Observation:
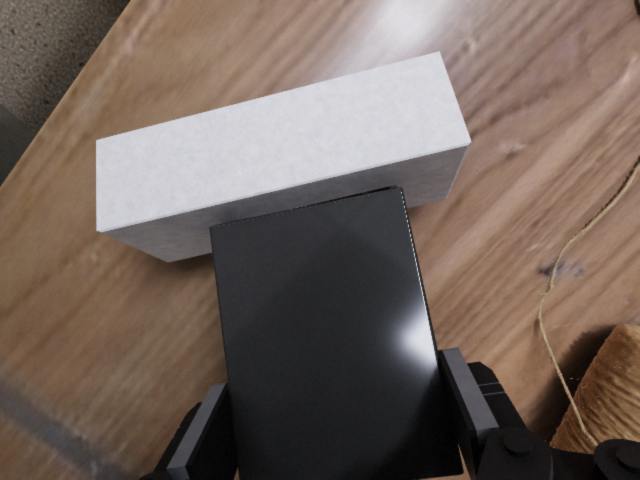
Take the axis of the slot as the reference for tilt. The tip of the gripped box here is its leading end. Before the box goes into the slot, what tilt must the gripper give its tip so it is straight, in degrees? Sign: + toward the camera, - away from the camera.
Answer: -8°
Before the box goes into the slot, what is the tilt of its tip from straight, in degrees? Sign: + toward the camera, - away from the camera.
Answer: +8°
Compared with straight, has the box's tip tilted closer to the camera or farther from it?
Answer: Closer to the camera.
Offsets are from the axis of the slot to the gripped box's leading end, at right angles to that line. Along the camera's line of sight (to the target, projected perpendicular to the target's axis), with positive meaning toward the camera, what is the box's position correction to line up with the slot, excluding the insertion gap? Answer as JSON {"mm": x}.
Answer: {"mm": -15.9}
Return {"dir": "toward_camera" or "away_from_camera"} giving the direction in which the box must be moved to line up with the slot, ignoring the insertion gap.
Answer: {"dir": "away_from_camera"}
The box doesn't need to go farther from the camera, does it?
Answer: Yes, it does.
